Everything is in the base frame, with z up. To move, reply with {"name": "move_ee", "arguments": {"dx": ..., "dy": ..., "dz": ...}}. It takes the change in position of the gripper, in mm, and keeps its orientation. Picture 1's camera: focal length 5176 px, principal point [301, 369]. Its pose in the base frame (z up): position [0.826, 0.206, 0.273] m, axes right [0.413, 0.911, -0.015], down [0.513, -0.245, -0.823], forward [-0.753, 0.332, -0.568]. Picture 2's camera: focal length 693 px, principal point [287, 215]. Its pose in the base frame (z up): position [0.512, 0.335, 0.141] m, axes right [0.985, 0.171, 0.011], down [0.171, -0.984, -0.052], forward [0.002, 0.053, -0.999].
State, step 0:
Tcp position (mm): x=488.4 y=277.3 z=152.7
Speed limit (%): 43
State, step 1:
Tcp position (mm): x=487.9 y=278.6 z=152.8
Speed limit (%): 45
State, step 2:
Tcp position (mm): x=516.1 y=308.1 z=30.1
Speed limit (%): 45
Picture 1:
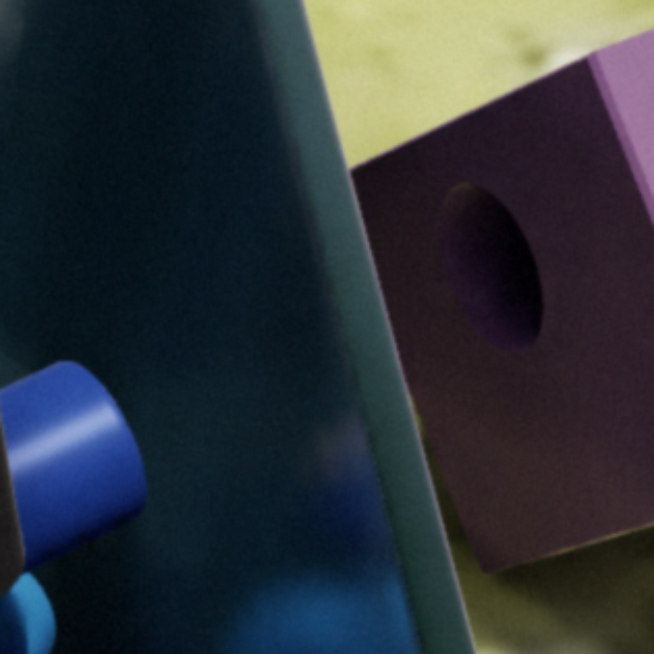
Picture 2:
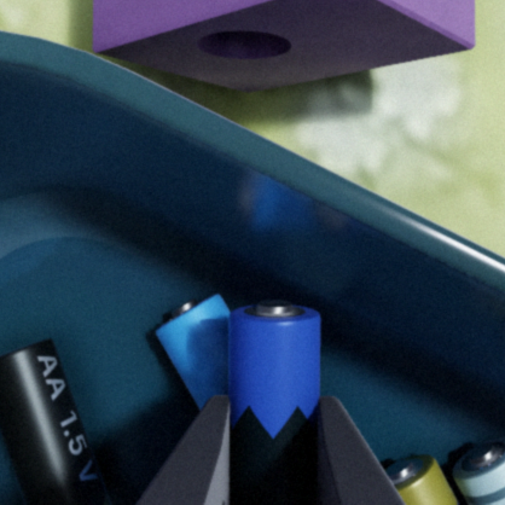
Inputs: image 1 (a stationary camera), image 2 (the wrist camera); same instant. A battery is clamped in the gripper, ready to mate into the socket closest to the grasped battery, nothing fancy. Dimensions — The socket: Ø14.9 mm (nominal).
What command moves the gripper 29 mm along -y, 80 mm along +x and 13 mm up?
{"name": "move_ee", "arguments": {"dx": 80.0, "dy": -29.0, "dz": 13.0}}
